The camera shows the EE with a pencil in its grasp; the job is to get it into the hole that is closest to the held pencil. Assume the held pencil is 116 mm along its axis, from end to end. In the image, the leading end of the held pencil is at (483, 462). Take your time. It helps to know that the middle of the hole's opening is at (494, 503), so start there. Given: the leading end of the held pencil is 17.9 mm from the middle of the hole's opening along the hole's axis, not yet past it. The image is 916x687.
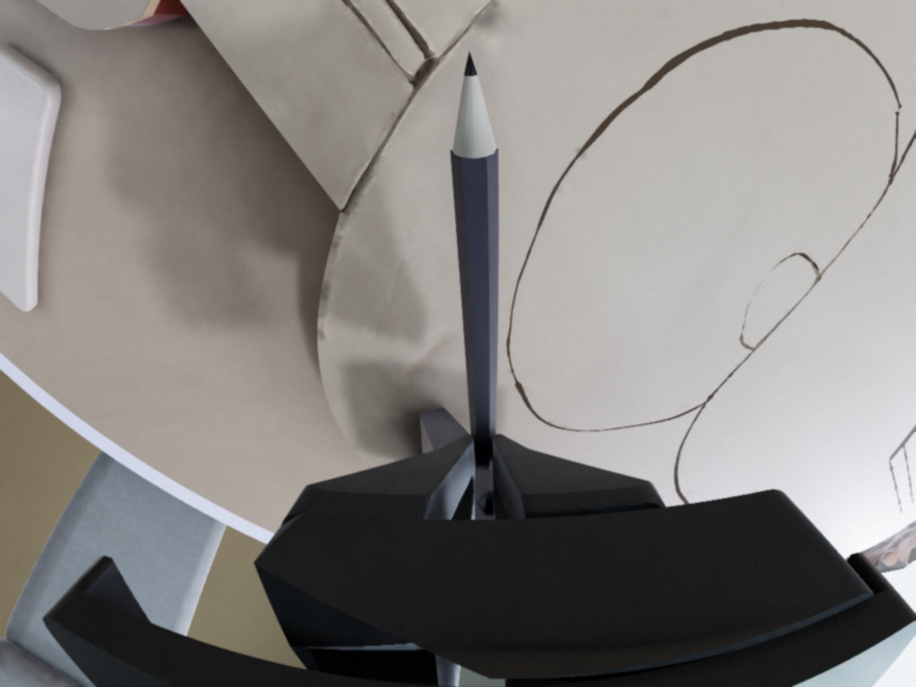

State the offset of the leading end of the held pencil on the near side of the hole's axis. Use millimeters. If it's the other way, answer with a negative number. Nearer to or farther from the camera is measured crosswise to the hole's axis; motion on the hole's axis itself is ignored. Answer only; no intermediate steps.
-3.3

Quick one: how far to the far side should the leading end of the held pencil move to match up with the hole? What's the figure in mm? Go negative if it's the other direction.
-3.3

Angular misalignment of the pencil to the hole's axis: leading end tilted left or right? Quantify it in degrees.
right, 2.3°

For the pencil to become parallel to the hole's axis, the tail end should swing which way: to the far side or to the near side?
far side

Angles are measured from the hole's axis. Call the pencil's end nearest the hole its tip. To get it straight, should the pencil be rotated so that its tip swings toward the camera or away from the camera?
Toward the camera

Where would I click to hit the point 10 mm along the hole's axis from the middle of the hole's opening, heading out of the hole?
(497, 487)

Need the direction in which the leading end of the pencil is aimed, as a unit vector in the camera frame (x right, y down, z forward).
[0.06, 0.66, 0.75]

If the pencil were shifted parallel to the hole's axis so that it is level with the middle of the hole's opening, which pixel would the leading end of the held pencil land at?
(480, 493)

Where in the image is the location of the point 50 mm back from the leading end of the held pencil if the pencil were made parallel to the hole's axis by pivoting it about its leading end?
(495, 333)

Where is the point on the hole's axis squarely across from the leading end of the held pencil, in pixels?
(499, 472)
